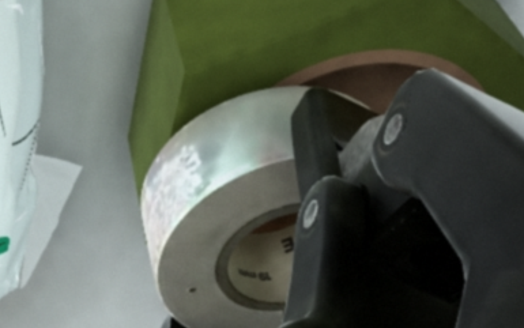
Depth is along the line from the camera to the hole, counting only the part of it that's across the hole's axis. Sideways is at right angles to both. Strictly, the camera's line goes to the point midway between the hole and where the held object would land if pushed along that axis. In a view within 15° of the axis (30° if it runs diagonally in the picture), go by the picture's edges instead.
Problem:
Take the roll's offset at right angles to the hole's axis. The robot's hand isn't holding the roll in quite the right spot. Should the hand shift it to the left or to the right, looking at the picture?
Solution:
It should shift it to the right.
